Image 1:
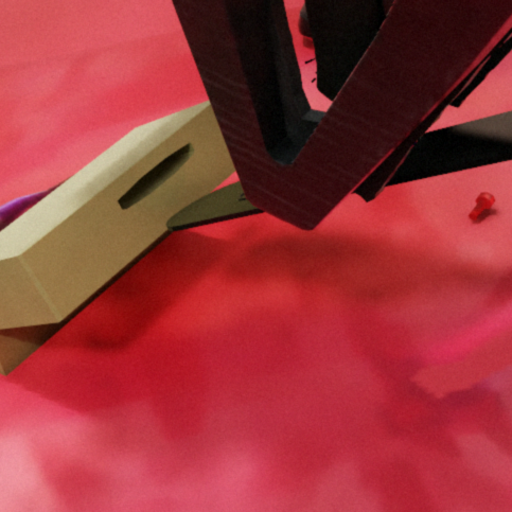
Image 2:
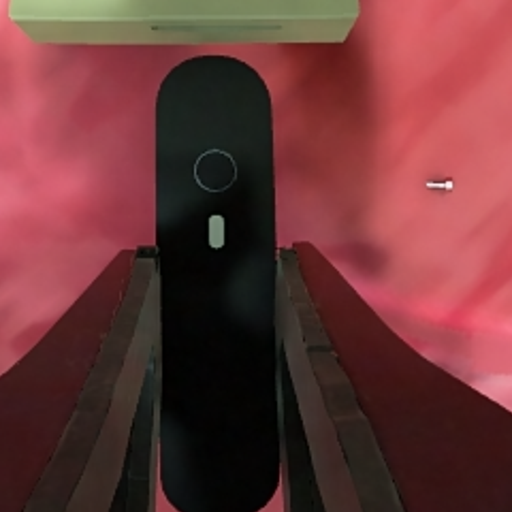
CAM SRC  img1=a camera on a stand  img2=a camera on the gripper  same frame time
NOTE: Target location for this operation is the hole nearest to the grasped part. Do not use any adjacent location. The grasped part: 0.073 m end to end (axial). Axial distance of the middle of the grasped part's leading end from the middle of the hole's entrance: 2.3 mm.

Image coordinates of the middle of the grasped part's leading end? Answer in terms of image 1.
(183, 211)

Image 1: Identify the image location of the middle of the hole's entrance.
(157, 176)

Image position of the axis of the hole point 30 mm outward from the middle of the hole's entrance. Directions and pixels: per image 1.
(286, 137)

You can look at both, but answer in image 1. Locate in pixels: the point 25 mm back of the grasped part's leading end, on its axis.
(294, 185)

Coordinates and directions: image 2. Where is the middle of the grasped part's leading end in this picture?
(212, 55)

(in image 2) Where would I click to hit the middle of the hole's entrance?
(216, 28)

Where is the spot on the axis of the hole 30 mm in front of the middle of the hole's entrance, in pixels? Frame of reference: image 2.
(217, 238)

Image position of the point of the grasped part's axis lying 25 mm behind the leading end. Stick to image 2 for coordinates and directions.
(215, 220)

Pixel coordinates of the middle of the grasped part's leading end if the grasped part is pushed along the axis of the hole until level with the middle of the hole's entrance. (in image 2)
(212, 41)

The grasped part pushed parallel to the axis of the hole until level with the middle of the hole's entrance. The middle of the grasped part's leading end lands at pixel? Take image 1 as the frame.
(174, 213)

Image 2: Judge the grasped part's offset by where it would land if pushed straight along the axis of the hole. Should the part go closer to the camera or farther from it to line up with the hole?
Closer

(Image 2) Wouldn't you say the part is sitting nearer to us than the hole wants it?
No

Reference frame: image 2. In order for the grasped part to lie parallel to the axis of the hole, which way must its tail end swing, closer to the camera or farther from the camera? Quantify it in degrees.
1° closer

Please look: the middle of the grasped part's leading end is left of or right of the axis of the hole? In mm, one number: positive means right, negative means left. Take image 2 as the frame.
-1

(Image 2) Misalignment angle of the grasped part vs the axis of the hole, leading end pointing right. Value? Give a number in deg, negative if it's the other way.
-1

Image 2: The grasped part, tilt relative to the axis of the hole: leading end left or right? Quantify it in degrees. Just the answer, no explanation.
1° left
